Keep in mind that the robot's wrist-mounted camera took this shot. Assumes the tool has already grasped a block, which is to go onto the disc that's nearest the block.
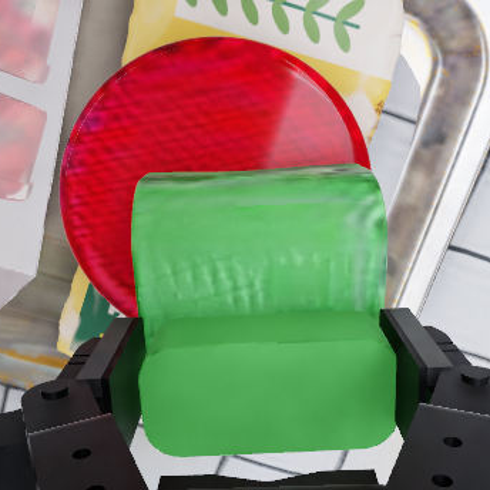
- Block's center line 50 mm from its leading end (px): (259, 330)
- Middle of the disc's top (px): (218, 203)
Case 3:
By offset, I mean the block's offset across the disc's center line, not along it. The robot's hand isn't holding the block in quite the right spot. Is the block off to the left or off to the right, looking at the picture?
It's off to the right.
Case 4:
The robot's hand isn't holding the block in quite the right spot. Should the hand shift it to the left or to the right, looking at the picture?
It should shift it to the left.
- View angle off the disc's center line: 12°
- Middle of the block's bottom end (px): (256, 269)
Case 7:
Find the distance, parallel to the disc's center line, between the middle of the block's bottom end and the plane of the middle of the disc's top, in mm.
Unclear when looking along the axis: probably 0 to 14 mm. A side view would help.
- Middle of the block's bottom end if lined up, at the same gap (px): (217, 205)
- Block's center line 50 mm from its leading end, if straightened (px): (257, 337)
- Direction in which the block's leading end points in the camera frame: [-0.01, -0.26, 0.97]
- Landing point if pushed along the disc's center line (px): (256, 266)
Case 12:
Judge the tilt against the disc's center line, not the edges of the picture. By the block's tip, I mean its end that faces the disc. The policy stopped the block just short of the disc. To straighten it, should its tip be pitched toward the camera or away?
Its tip should be pitched toward the camera.
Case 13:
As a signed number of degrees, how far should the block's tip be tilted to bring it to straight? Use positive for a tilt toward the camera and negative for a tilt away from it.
+2°
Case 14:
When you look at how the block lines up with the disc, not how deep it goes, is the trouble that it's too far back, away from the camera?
Yes
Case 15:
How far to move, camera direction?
19.0 mm toward the camera.
